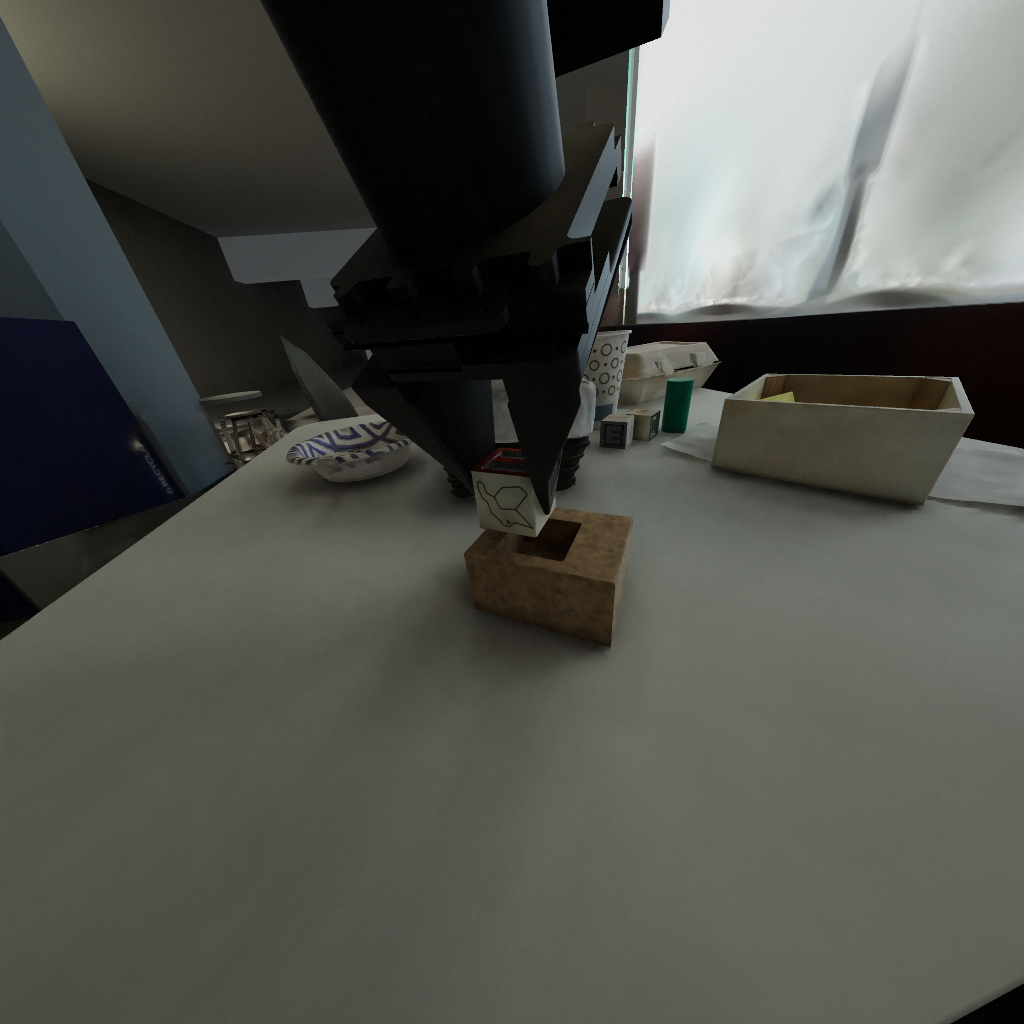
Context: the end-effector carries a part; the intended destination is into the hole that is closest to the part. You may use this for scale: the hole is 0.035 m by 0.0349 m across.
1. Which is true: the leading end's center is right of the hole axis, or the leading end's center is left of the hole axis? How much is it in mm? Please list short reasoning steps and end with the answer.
Leading end at (518, 517), hole at (540, 535)
Gap along the axis ≈ 10.2 mm
Pushed straight in, it lands at (520, 533)
Its miss has a component of 19.4 px left
Scale that way ≈ 1.94 px/mm
Offset = 19.4 / 1.94 = 10.0 mm
=> 10.0 mm left

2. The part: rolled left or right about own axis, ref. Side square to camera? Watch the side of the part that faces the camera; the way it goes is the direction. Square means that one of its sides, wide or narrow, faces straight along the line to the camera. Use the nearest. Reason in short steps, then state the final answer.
Across its leading end, its midline runs from (492, 512) to (546, 521)
Square to the camera, that would run from (489, 519) to (548, 514)
So it's rolled about 26° left
=> left

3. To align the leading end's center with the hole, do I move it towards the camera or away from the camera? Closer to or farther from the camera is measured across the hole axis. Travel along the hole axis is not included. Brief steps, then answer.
Leading end at (518, 517), hole at (540, 535)
Gap along the axis ≈ 10.2 mm
Pushed straight in, it lands at (520, 533)
Its miss has a component of 2.8 px away from the camera
Scale that way ≈ 1.06 px/mm
Offset = 2.8 / 1.06 = 2.6 mm
=> towards

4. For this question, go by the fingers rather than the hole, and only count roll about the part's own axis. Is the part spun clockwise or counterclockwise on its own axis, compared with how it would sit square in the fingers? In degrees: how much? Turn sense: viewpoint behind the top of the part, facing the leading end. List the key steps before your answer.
Across its leading end, its midline runs from (492, 512) to (546, 521)
Square in the fingers, that would run from (492, 513) to (547, 521)
So it's rolled about 1° clockwise
=> 1° clockwise
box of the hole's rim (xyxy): [494, 514, 582, 561]
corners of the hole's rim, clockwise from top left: (521, 514), (582, 523), (563, 561), (494, 548)
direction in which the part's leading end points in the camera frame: [0.09, 0.86, 0.51]
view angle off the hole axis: 57°
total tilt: 2°
